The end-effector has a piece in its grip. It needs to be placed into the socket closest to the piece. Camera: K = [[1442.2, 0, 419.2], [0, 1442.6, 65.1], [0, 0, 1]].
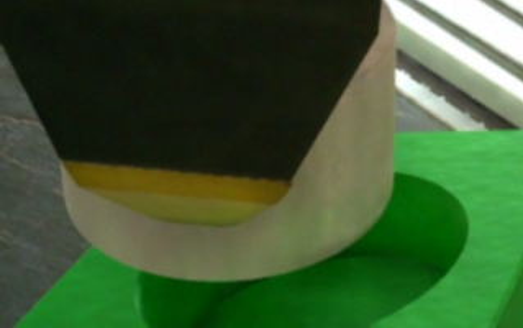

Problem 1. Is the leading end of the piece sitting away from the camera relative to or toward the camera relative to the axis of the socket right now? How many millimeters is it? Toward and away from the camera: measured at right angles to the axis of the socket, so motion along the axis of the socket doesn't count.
16 mm away

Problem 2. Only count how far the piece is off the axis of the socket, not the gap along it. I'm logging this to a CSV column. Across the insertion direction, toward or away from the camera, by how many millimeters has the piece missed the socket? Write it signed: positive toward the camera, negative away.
-16

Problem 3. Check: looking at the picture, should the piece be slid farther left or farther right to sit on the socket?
Farther right

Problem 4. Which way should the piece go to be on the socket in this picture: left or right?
right

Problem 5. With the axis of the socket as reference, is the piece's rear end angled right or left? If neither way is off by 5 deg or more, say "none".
Right

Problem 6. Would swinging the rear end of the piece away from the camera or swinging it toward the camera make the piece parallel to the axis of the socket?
Away
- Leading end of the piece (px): [231, 179]
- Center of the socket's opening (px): [301, 251]
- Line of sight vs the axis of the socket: 61 deg
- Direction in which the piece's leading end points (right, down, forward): [-0.03, 0.86, 0.51]
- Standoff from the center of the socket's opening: 12 mm
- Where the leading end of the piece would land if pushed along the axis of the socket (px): [244, 229]
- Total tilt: 14 deg
